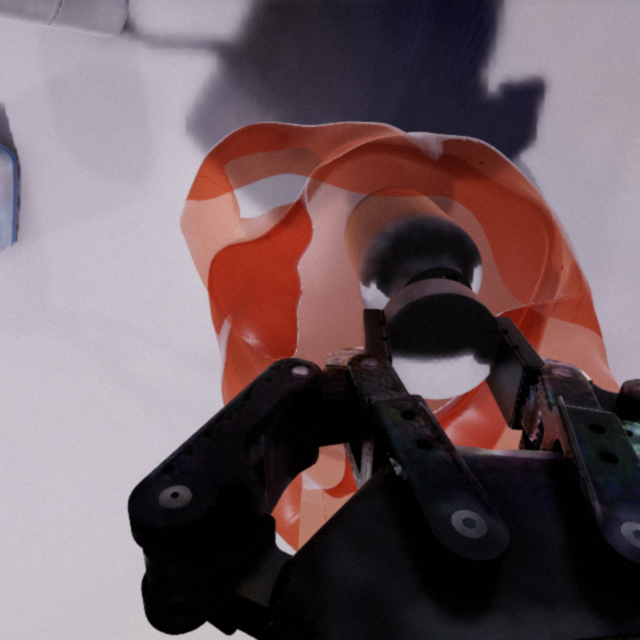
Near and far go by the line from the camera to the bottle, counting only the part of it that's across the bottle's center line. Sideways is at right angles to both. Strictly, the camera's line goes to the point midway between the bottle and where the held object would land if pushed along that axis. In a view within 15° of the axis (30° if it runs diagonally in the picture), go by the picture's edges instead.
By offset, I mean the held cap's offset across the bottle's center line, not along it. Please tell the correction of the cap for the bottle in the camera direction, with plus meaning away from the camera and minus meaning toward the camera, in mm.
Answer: +6.0 mm
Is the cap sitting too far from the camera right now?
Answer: No
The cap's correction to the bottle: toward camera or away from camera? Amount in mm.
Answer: Away from camera, 6.0 mm.
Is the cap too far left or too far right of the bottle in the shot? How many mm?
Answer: Left, 6.5 mm
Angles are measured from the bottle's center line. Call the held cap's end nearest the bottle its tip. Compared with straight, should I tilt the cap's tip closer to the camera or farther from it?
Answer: Closer to the camera.
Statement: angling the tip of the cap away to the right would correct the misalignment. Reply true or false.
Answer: false
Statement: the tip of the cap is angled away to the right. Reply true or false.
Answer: true
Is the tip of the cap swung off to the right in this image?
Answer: Yes.
